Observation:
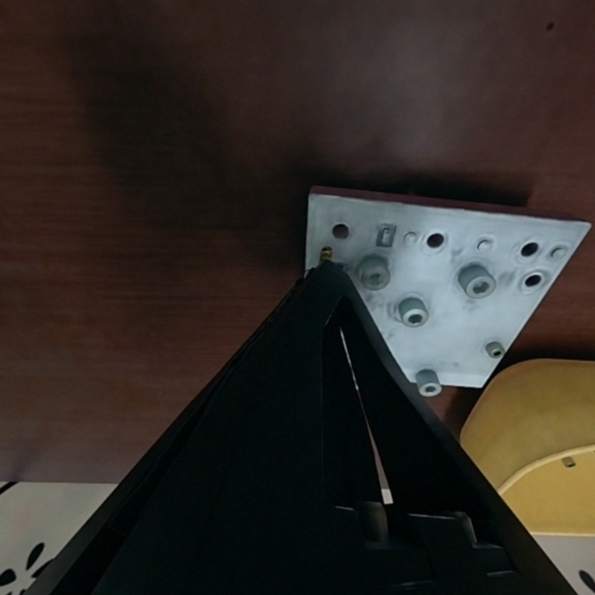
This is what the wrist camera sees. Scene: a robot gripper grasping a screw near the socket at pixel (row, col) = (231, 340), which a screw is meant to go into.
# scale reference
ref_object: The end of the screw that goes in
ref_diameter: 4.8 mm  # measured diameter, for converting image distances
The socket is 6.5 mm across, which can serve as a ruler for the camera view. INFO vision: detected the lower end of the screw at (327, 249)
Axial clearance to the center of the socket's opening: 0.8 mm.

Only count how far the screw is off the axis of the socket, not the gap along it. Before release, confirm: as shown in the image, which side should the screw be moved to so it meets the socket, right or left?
Right
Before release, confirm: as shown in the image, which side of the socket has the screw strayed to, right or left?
Left
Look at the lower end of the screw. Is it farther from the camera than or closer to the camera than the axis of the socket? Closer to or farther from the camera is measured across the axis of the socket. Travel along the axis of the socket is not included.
Farther
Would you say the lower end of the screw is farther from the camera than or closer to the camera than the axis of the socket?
Farther
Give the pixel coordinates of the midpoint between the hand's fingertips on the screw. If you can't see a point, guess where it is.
(321, 282)
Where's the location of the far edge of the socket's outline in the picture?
(340, 238)
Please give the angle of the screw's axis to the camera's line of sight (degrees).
35°
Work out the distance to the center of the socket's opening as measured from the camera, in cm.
10.4 cm
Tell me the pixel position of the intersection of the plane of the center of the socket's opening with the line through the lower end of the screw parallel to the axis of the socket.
(327, 248)
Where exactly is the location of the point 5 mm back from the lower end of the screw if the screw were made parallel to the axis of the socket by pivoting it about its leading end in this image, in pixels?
(326, 255)
